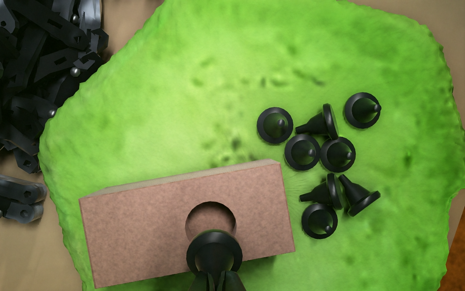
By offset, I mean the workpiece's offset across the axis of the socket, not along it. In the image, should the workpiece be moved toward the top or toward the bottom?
Top
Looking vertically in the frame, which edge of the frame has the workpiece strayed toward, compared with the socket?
The bottom edge
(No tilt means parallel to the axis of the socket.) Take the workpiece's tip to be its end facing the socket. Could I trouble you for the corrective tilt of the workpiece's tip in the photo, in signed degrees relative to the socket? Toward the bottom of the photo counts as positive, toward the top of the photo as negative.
+15°
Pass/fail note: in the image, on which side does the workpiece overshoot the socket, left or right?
Right
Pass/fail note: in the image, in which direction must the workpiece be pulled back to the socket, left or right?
Left
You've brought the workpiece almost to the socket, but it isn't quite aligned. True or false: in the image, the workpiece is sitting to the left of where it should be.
False
